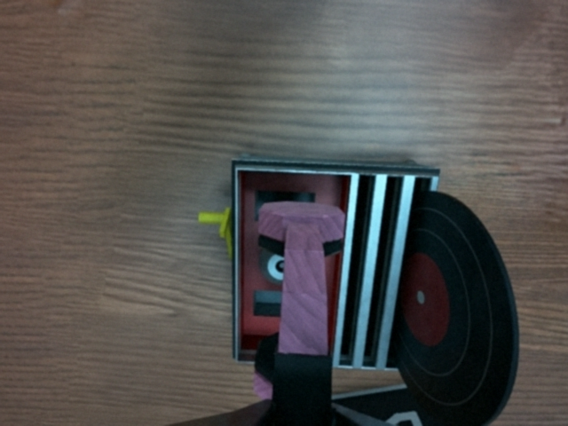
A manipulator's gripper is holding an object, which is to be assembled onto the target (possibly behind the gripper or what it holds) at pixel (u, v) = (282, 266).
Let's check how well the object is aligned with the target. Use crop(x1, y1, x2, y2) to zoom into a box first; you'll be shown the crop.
crop(170, 116, 480, 426)
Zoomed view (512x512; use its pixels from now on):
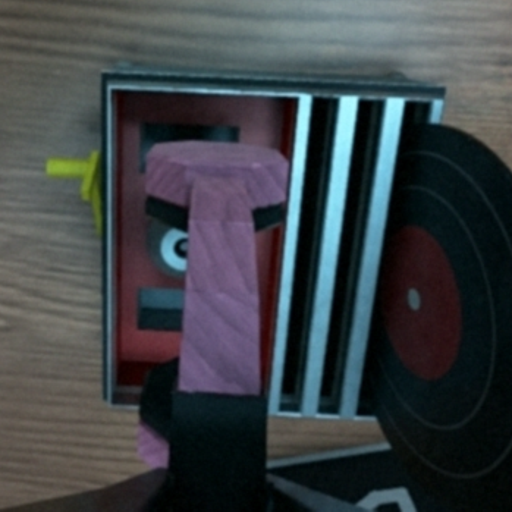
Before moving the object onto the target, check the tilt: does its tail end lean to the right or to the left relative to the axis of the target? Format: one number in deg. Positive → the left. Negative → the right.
1
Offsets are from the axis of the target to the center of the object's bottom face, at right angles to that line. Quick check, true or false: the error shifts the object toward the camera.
True
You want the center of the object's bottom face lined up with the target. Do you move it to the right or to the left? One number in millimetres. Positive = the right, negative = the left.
-9.9
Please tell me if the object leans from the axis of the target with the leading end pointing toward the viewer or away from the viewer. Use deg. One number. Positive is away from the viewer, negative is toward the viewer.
5
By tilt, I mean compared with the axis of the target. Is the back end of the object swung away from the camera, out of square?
No
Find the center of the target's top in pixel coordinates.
(184, 248)
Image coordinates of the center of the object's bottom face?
(207, 277)
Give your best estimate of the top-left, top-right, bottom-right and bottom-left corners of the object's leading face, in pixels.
(186, 140), (243, 143), (226, 401), (175, 398)
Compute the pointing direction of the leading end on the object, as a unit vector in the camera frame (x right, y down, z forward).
[0.03, -0.17, 0.98]
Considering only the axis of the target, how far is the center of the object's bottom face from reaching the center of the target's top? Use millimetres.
32.2 mm
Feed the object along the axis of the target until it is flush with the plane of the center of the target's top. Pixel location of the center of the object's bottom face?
(206, 243)
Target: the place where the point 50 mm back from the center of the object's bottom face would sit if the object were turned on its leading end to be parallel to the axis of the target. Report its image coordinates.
(210, 362)
